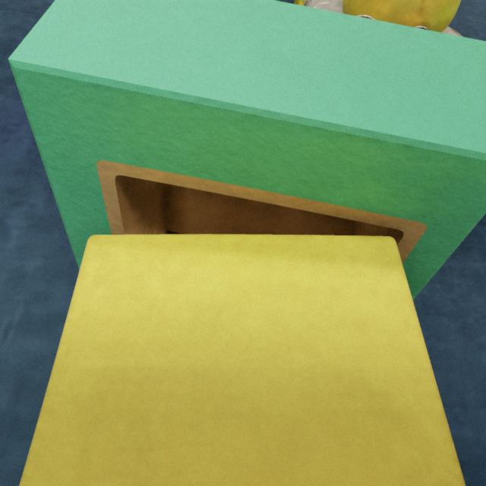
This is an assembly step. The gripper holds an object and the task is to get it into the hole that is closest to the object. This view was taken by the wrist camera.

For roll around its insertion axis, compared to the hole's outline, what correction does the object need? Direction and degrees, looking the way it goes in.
Clockwise 6°
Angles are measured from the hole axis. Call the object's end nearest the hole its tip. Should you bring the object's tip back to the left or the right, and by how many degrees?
The right, 9°
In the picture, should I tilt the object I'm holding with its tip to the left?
No
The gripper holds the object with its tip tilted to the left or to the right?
The tip is tilted to the left.
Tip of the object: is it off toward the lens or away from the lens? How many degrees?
Away from the lens, 7°
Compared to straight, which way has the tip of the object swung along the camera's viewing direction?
Away from the camera
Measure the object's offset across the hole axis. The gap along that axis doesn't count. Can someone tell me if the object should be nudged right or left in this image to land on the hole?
It should be nudged left.
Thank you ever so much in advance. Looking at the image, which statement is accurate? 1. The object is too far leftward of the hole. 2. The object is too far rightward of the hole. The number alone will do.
2
